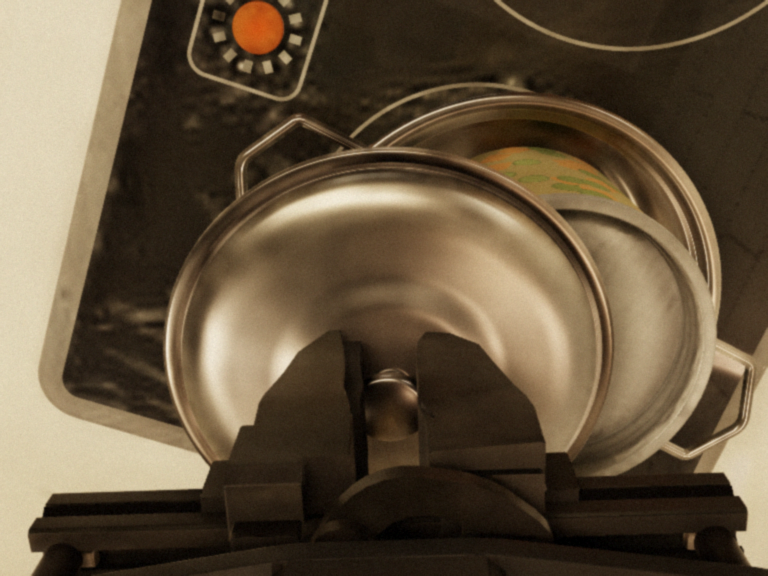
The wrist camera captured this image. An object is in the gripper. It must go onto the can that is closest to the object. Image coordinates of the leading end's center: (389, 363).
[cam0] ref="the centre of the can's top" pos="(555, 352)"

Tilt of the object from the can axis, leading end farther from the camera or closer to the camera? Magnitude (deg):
Closer, 4°

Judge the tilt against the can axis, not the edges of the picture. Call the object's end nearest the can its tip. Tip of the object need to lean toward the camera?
No

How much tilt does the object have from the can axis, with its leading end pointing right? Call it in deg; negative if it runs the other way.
1

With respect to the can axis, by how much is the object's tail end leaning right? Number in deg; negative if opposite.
-1
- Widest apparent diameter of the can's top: 325 px
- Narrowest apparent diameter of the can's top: 288 px
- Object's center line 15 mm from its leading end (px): (389, 402)
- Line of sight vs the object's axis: 29°
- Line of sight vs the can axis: 26°
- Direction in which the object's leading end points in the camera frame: [0.00, -0.41, 0.91]
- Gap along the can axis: 4.4 mm
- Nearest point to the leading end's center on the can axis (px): (559, 361)
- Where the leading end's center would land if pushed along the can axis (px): (389, 354)
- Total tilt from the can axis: 4°
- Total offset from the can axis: 34.6 mm
